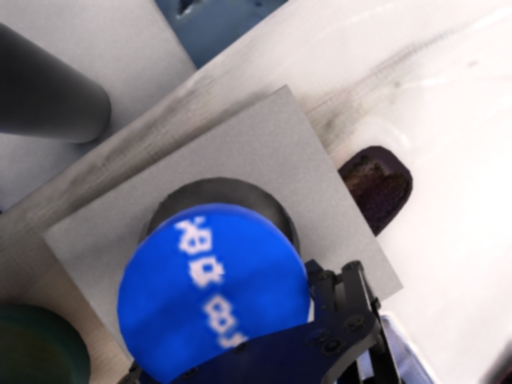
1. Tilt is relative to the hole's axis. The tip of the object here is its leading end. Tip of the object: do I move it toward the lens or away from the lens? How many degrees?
Away from the lens, 2°
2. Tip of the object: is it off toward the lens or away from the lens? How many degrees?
Toward the lens, 2°
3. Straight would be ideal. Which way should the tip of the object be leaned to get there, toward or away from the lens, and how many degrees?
Away from the lens, 2°
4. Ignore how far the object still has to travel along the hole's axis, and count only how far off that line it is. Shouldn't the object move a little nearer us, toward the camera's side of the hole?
Yes
